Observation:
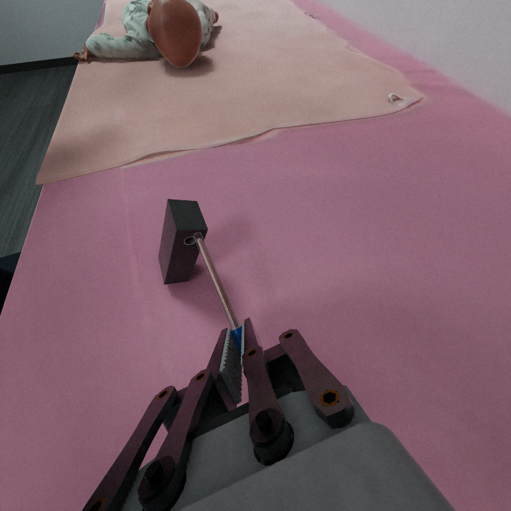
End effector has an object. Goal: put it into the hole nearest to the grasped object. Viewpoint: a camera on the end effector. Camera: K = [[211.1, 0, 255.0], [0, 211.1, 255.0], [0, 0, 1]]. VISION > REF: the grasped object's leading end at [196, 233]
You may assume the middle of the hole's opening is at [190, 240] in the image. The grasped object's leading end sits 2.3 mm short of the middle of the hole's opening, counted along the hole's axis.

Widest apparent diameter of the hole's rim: 12 px
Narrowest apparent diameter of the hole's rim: 7 px
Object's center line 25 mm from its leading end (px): [207, 260]
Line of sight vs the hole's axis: 52°
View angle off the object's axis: 68°
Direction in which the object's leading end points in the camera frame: [-0.42, -0.89, 0.18]
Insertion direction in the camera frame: [-0.39, -0.79, 0.47]
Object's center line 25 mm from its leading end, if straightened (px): [205, 257]
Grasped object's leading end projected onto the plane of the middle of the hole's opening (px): [196, 231]
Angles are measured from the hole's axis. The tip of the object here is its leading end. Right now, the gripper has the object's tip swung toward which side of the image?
Left
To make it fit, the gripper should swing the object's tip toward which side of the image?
Right
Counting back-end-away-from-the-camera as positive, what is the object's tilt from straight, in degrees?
17 degrees
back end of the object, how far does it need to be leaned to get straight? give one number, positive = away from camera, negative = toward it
-17°
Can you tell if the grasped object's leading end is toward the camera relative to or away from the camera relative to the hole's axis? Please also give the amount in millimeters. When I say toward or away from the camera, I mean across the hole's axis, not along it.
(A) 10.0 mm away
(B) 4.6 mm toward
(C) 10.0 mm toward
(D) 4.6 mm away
C
